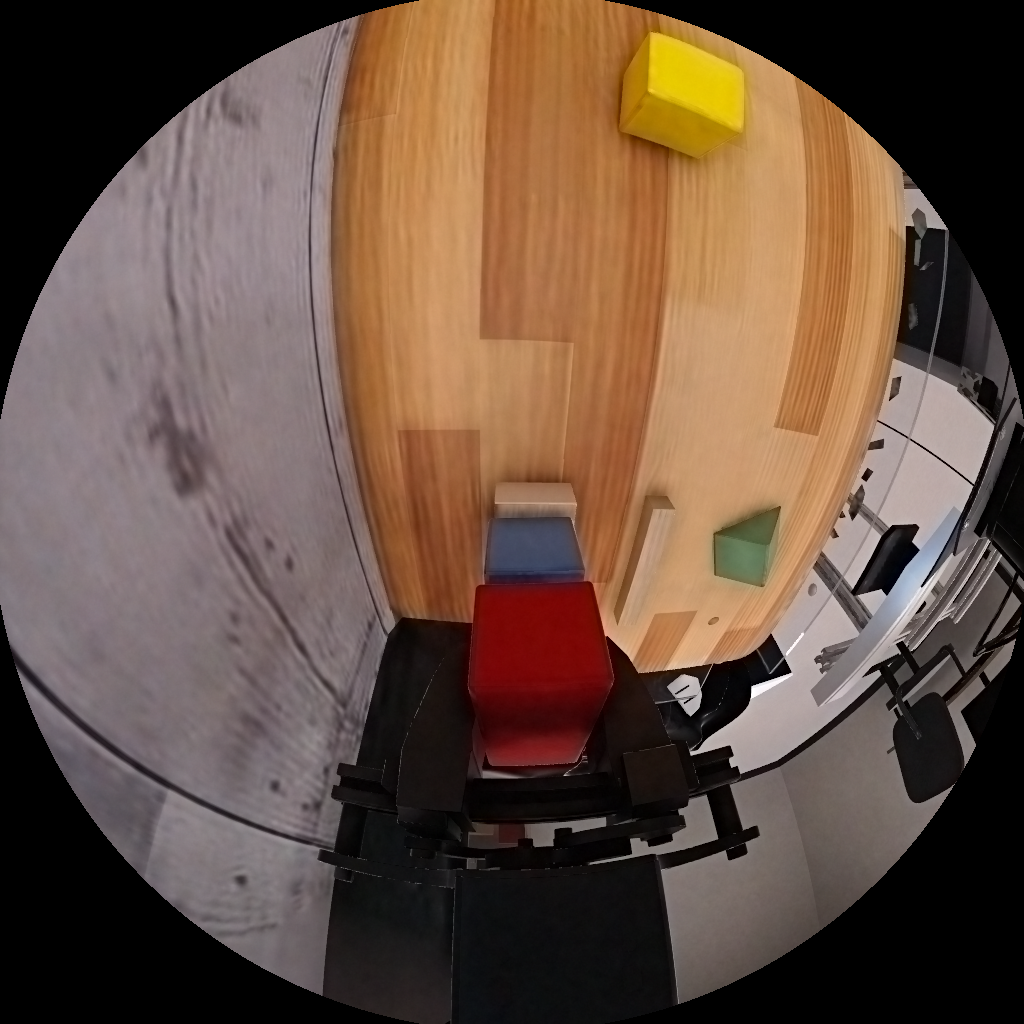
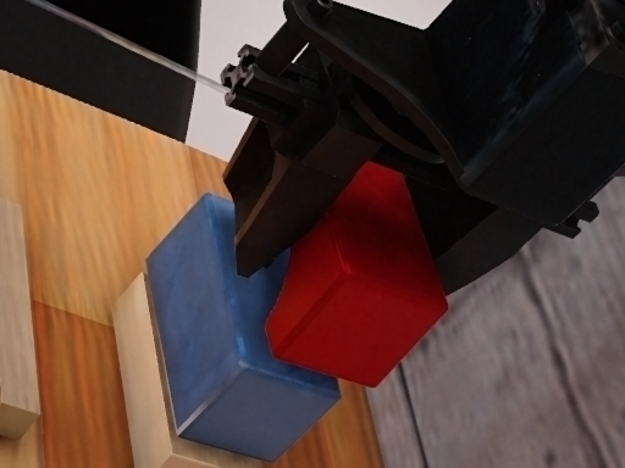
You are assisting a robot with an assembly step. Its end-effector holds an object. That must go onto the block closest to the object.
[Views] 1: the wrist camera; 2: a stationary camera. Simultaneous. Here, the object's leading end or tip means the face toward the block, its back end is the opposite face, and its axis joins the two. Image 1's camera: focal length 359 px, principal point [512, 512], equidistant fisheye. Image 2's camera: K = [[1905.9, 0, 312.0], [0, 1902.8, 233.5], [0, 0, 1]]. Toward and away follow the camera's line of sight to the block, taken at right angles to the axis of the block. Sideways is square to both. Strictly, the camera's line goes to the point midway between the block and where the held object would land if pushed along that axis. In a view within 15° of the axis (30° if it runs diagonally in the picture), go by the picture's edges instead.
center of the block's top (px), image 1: [531, 634]
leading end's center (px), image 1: [532, 648]
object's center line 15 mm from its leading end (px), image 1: [534, 690]
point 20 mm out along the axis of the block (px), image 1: [533, 686]
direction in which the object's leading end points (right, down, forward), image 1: [-0.01, -0.56, 0.83]
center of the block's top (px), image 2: [274, 290]
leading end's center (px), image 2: [297, 280]
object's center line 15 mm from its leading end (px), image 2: [333, 239]
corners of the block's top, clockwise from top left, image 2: [204, 186], [301, 223], [348, 400], [243, 367]
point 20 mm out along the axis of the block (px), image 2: [321, 237]
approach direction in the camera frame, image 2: [-0.57, 0.65, 0.51]
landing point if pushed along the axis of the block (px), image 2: [277, 302]
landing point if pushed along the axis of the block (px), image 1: [531, 628]
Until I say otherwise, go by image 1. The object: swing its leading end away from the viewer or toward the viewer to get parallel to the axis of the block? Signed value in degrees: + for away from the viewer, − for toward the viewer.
0.7
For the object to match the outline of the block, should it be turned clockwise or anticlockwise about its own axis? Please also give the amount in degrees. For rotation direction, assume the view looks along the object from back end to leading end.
0.7° clockwise
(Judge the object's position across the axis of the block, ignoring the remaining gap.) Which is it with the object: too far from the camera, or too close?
Too close to the camera, 3.8 mm.
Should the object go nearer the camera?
No
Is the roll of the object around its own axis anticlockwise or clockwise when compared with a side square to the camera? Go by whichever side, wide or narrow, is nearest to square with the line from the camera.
clockwise
